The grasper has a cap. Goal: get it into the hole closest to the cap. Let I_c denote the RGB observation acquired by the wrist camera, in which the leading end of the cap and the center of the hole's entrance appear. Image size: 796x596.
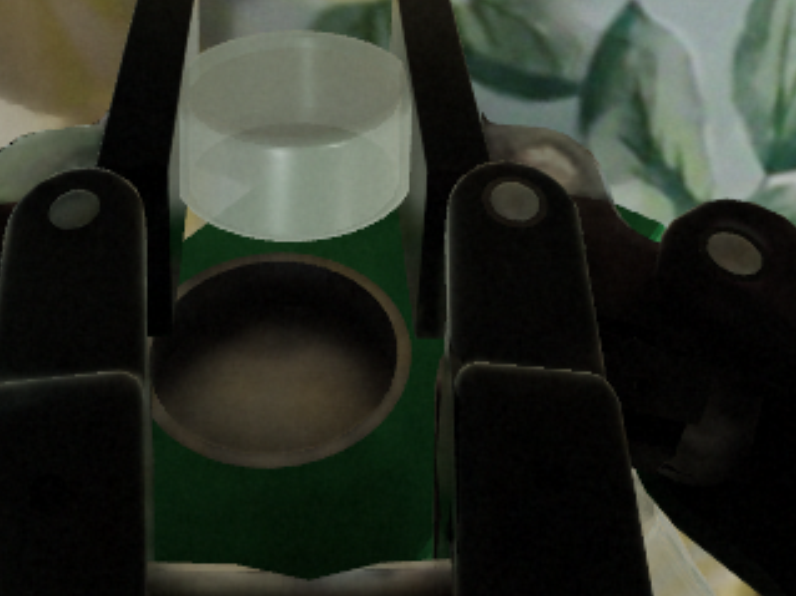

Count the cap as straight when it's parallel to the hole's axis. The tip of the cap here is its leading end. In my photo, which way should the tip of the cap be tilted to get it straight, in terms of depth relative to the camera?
Away from the camera

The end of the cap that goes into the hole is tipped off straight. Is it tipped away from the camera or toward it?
toward

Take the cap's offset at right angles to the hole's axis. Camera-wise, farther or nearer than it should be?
Nearer

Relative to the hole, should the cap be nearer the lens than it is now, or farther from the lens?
Farther

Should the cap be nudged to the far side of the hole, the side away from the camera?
Yes

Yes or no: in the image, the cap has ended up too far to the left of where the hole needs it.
No
